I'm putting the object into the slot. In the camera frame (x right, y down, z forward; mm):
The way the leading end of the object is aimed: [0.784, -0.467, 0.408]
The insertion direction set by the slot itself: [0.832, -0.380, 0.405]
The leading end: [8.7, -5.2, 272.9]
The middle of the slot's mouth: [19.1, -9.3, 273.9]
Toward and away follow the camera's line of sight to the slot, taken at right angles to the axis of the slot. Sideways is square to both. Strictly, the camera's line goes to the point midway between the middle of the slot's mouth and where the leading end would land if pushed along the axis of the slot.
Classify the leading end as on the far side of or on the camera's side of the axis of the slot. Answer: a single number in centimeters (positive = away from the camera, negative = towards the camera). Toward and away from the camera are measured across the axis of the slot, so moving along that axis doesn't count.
0.36

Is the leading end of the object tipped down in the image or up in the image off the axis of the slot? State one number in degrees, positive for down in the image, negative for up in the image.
-6

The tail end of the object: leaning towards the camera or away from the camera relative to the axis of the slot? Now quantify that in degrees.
0°
